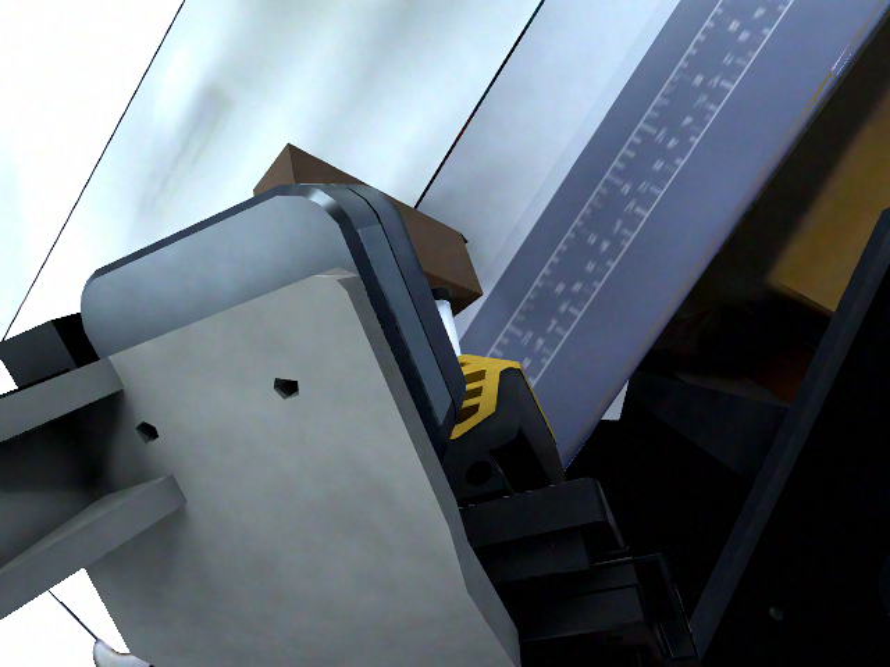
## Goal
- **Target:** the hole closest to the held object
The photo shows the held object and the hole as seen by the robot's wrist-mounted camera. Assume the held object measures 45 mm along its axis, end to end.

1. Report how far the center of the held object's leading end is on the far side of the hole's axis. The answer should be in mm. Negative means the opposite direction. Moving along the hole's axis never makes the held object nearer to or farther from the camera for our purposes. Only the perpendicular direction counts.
4.5
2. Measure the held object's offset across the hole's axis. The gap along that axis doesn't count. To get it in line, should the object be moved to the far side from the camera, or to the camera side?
To the camera side, 4.5 mm.
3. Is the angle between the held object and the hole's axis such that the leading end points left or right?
right
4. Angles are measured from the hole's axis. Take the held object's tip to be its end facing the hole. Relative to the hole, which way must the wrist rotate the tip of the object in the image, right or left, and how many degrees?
Left, 6 degrees
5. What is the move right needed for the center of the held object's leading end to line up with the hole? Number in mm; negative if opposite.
-0.1
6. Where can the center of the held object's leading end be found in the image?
(439, 305)
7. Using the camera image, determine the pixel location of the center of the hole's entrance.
(435, 296)
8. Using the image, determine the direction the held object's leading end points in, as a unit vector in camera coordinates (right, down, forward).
[-0.15, -0.86, 0.49]
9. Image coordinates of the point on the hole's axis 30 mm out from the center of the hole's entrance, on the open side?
(457, 366)
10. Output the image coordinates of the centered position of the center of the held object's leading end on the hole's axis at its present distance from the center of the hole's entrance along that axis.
(436, 299)
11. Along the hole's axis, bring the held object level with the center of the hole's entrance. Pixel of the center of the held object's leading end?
(438, 302)
